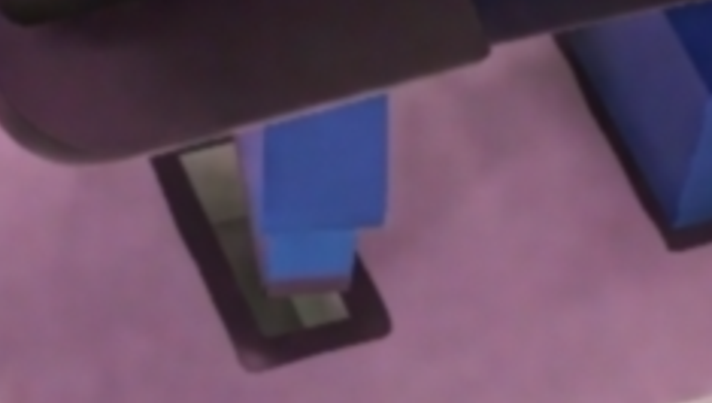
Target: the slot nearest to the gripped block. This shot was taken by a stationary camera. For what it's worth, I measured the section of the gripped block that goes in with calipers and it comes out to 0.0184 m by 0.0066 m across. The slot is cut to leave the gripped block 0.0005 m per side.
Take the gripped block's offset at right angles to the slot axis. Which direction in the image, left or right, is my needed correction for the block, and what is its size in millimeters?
Left, 1.5 mm
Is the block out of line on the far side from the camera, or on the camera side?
On the far side from the camera, 2.2 mm.
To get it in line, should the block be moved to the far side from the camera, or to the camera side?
To the camera side, 2.2 mm.
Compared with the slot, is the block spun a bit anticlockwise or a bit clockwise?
clockwise
